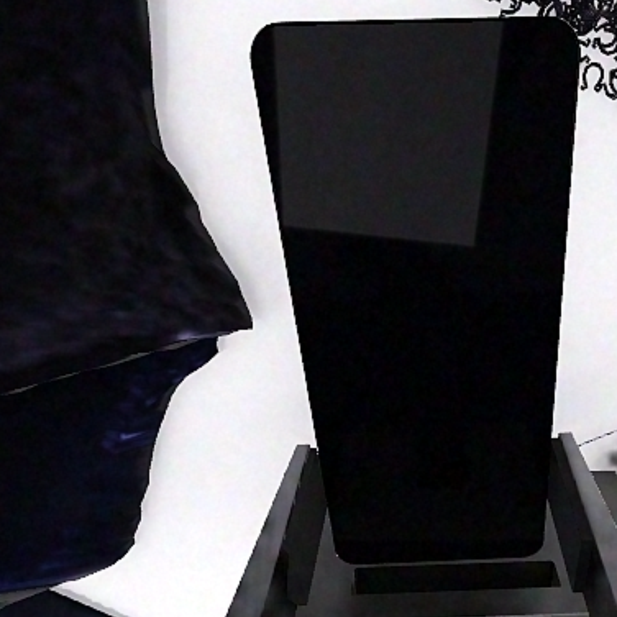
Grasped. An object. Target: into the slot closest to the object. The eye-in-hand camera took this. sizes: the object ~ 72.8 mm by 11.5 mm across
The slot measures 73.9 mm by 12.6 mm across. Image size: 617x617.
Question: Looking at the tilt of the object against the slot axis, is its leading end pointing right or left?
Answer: right

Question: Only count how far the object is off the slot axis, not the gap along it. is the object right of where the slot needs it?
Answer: no

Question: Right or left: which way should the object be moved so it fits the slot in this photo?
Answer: right

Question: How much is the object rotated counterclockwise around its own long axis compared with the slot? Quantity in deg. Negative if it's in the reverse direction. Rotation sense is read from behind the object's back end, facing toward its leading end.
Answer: -1

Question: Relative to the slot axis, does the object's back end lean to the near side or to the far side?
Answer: near side

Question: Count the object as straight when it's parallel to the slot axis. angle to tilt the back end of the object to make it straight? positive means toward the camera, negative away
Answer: -2°

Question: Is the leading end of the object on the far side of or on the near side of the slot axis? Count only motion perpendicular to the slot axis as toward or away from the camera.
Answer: far side

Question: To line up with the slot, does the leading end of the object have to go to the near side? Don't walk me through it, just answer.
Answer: yes
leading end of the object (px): (440, 549)
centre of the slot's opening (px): (455, 577)
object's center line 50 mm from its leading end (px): (435, 434)
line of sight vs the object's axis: 44°
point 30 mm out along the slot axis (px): (456, 510)
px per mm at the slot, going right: 2.8
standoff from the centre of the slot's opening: 7.6 mm
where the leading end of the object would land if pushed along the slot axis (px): (440, 565)
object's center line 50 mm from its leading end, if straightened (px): (439, 431)
